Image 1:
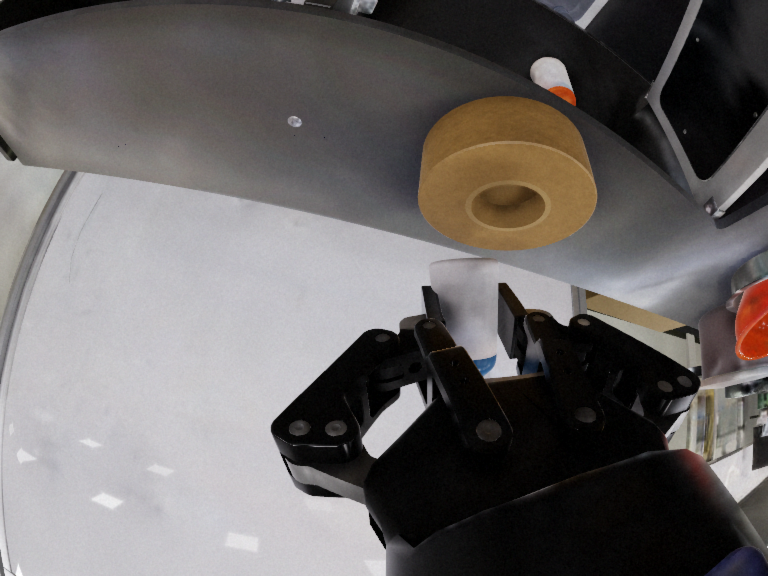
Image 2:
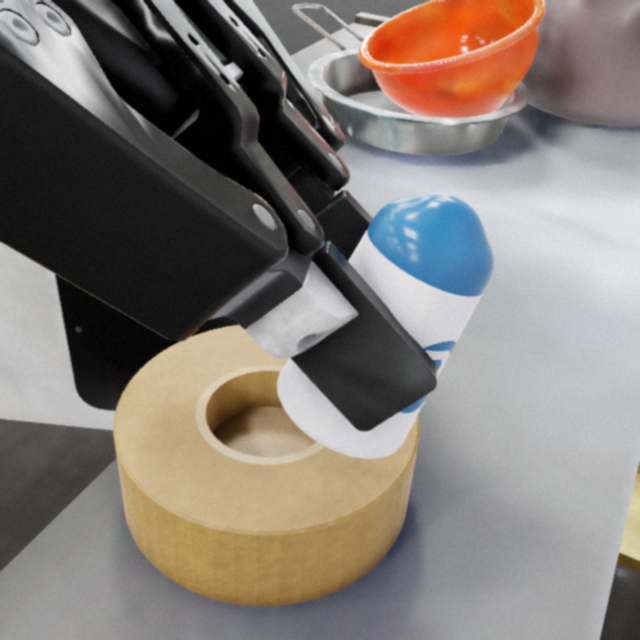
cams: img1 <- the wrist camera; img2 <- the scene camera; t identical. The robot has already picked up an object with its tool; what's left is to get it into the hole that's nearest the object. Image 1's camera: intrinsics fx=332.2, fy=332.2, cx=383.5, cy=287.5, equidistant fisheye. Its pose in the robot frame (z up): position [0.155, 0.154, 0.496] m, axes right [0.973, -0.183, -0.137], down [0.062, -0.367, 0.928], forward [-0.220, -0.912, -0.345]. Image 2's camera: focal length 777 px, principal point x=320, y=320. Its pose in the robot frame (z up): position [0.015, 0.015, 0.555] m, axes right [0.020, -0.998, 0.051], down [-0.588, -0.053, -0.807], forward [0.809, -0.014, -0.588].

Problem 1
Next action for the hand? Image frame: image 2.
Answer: Tilt the object's tail end 21° left and 7° towards the camera, pivoting on its leading end. Shift the object 18.4 mm left and 20.5 mm away from the camera. Then guide it straight in.
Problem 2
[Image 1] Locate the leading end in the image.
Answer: x=463, y=260
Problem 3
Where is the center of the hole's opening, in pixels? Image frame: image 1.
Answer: x=508, y=208
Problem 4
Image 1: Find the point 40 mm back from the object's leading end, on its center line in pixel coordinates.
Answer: x=467, y=342
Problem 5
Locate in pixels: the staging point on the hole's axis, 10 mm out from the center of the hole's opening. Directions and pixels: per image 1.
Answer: x=509, y=226
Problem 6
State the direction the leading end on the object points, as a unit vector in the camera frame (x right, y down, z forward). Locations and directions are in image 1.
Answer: [-0.05, -1.00, 0.01]
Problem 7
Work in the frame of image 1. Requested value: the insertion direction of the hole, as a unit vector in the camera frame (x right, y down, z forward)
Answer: [0.14, -0.93, 0.35]
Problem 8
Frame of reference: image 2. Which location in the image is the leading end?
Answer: x=338, y=412
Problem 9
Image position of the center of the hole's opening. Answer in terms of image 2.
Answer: x=268, y=411
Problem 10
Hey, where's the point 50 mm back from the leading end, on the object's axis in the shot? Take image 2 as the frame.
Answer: x=435, y=242
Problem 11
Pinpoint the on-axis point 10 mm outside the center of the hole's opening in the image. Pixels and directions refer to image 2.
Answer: x=269, y=384
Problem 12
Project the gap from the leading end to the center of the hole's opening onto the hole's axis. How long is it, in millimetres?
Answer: 19.7 mm
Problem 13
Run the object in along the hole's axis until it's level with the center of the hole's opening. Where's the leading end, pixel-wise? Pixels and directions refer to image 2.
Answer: x=333, y=467
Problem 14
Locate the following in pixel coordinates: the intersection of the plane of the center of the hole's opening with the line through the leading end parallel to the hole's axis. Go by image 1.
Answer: x=464, y=226
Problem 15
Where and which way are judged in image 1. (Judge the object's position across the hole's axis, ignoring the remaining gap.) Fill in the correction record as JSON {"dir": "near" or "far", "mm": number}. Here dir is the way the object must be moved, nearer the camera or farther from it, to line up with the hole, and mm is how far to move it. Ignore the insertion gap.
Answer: {"dir": "near", "mm": 16.6}
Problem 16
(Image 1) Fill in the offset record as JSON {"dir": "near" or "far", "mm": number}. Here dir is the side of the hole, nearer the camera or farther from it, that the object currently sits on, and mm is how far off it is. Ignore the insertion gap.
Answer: {"dir": "far", "mm": 16.6}
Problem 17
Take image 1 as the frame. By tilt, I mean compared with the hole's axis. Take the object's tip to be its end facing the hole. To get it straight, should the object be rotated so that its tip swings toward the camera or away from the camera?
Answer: Away from the camera
